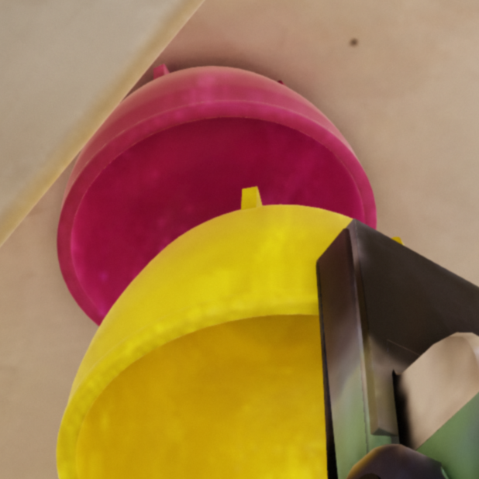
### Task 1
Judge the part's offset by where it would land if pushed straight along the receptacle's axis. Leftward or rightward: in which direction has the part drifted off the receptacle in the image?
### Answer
Rightward

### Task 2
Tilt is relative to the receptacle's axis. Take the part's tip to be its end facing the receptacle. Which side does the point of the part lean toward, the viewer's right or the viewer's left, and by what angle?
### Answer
The viewer's right, 7°

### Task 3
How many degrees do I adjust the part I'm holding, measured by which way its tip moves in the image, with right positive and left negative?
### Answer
-7°

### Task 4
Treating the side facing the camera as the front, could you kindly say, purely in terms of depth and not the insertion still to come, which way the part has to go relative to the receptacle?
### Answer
Toward the back

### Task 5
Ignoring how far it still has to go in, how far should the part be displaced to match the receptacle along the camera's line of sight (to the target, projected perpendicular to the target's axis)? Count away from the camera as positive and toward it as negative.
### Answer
+5.7 mm
